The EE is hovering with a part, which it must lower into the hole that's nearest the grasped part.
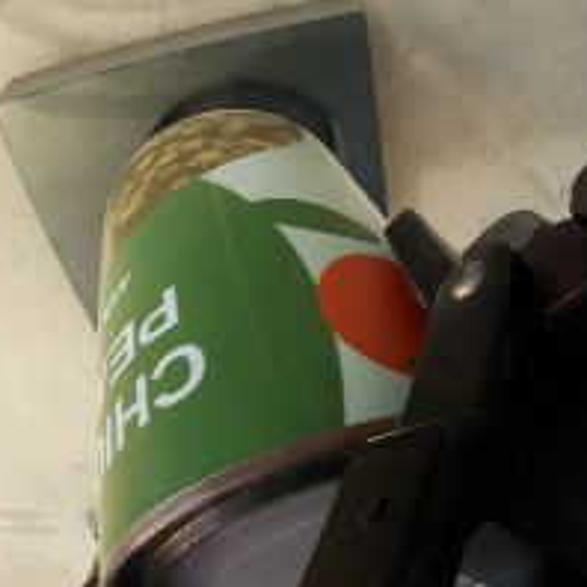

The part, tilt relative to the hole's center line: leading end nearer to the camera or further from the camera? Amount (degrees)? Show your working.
If it were straight, the part would be seen about 34° from end-on
It's seen about 31° from end-on
Its back end leans 34 - 31 = 3° nearer to the camera, so its leading end points further from the camera
So: 3° further
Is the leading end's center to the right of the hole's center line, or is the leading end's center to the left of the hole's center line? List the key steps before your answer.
Leading end at (230, 228), hole at (245, 178)
Gap along the axis ≈ 36.6 mm
Pushed straight in, it lands at (221, 171)
Its miss has a component of 22.3 px to the left
Scale that way ≈ 2.79 px/mm
Offset = 22.3 / 2.79 = 8.0 mm
So: Left
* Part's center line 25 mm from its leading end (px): (245, 274)
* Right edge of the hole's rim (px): (346, 158)
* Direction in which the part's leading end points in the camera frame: [-0.26, -0.43, 0.86]
